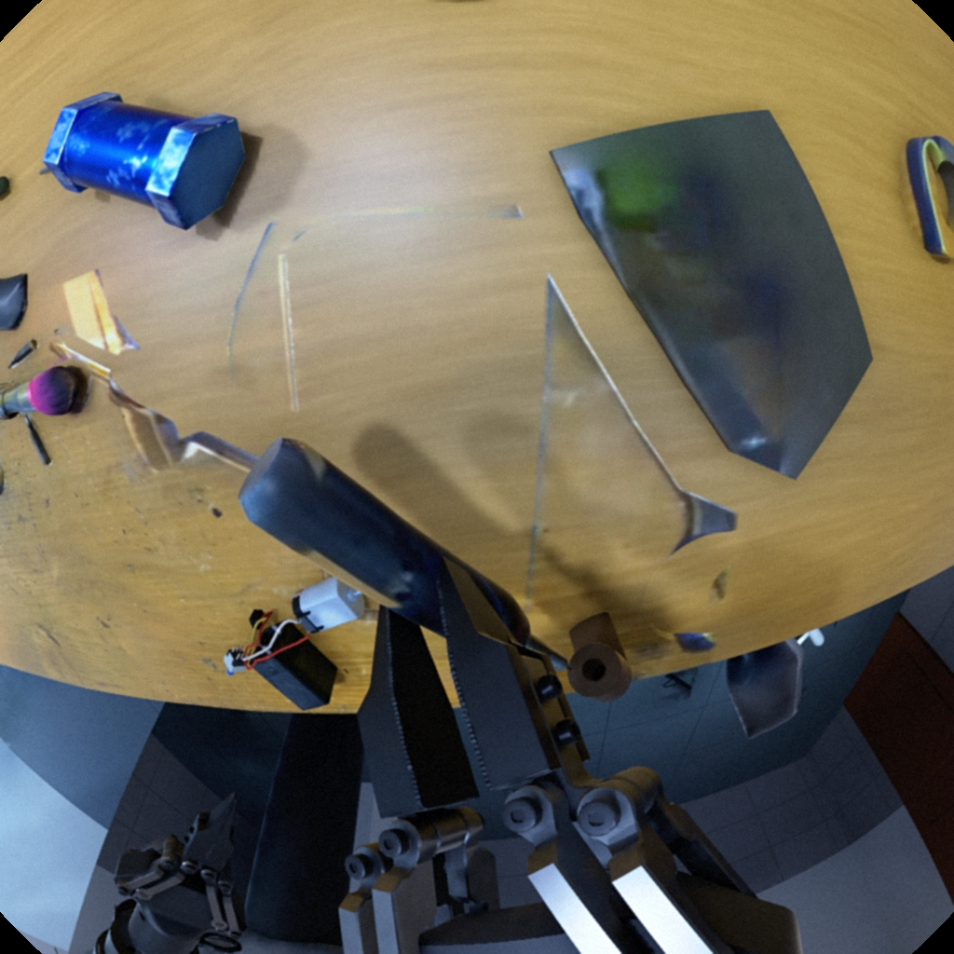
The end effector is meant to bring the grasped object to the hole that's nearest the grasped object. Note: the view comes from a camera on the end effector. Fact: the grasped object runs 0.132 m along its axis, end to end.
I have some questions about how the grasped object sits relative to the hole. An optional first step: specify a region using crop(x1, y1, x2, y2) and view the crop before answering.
crop(510, 610, 630, 730)
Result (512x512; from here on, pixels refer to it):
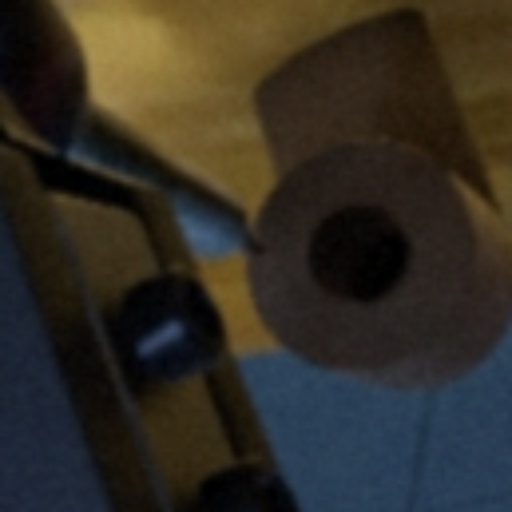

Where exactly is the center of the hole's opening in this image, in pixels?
[357, 253]

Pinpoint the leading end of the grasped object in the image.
[261, 250]

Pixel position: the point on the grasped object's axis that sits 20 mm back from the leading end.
[147, 187]

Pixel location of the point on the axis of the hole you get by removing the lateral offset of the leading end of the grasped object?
[350, 249]

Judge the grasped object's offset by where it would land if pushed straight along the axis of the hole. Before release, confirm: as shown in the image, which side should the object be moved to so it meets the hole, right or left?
Right

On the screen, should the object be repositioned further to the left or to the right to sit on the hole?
It should be repositioned further to the right.

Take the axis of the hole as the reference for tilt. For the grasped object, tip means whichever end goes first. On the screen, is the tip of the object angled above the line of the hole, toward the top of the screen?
No

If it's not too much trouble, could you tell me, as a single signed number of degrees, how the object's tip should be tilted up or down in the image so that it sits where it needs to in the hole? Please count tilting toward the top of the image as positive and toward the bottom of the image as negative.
+7°

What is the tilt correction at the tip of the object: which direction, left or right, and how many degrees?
Left, 9°
